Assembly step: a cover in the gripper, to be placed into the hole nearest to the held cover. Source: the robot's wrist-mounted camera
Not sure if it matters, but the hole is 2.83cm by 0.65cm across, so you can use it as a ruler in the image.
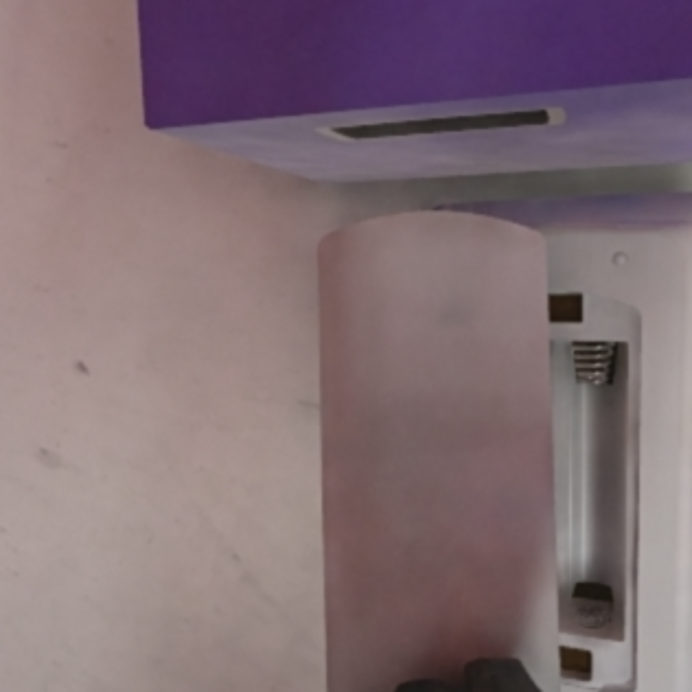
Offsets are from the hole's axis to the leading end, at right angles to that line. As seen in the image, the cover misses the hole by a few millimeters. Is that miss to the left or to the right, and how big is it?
To the left, 1 mm
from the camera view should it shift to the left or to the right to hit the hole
to the right
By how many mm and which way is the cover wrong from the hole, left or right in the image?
1 mm left
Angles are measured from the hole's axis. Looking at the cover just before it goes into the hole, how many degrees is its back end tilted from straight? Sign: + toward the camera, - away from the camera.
+6°
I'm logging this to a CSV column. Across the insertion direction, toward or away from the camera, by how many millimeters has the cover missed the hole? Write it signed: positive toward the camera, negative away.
10
